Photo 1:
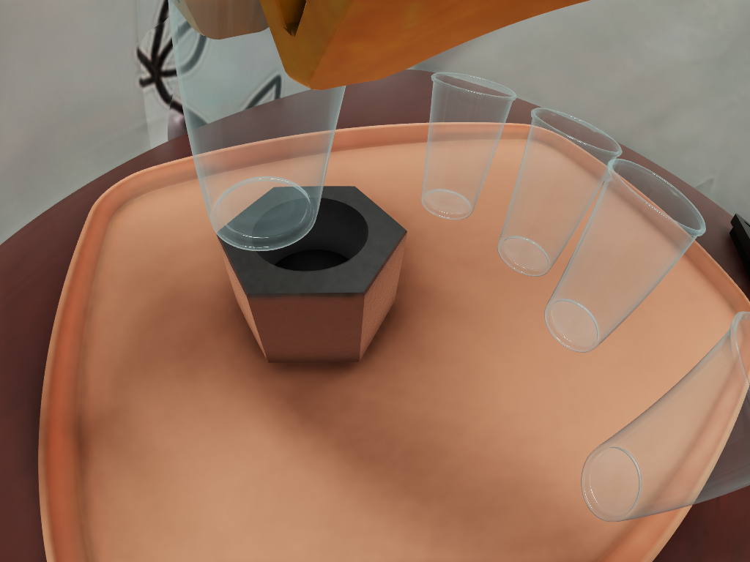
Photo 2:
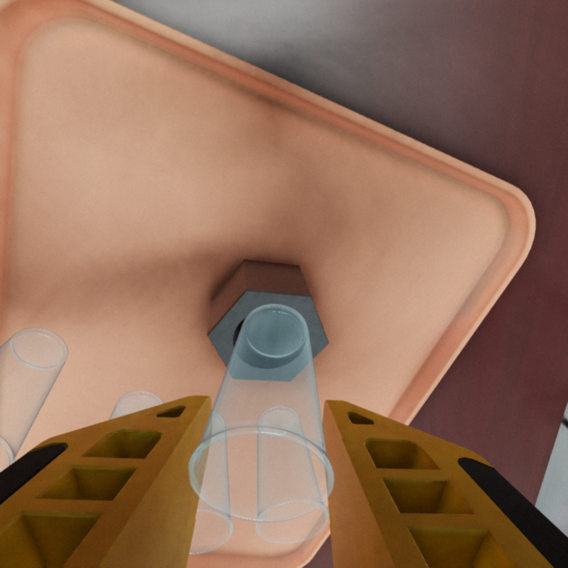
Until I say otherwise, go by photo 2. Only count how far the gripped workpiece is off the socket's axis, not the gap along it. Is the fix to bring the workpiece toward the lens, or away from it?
Away from the lens, 11 mm.
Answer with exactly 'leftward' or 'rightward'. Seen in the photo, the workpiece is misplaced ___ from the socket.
rightward
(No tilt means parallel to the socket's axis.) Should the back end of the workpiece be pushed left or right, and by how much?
Right, 9.3°
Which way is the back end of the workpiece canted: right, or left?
It's canted left.
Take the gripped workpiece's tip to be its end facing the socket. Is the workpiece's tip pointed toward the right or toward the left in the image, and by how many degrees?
Toward the right, 9.3°
